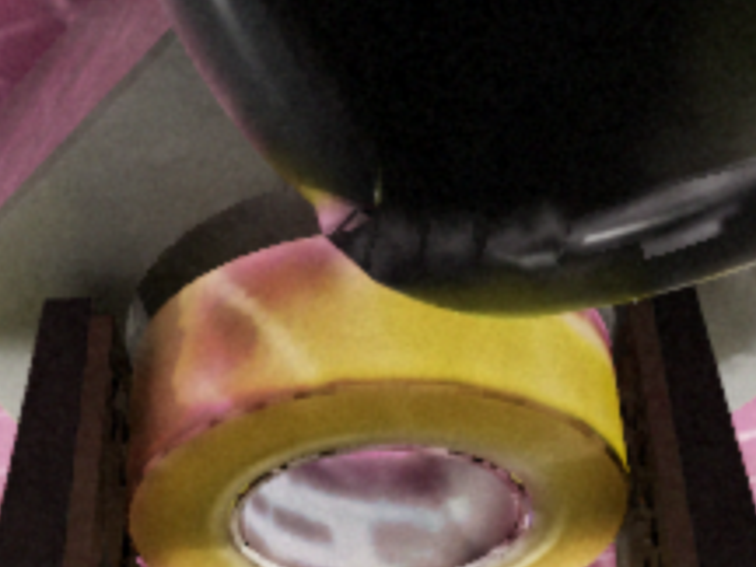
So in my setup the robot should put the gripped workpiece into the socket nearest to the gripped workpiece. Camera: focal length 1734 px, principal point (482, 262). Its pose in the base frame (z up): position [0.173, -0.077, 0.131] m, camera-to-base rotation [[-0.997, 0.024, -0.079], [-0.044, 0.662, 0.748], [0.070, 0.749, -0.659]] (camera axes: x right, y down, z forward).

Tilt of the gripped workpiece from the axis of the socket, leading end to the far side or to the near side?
Near side
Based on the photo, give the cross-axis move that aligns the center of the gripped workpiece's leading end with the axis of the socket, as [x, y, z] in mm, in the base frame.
[0.0, 2.3, 0.0]
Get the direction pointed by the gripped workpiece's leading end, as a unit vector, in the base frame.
[0.00, -0.08, -1.00]
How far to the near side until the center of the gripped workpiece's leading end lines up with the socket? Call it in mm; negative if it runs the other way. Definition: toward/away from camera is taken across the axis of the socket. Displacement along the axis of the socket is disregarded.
-2.3
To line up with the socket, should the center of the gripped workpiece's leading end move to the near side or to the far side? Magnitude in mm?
2.3 mm to the far side
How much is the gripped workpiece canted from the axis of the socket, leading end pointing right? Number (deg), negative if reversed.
-0.2
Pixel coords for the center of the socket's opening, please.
(373, 345)
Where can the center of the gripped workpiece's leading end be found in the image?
(374, 373)
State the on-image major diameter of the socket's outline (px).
488
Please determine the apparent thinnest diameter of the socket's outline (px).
305
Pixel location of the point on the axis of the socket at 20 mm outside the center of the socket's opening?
(379, 518)
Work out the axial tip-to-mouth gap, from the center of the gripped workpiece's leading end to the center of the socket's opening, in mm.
5.3
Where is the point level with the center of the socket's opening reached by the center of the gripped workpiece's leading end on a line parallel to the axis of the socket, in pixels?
(373, 330)
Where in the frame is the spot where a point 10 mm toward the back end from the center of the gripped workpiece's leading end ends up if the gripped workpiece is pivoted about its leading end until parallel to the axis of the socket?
(377, 460)
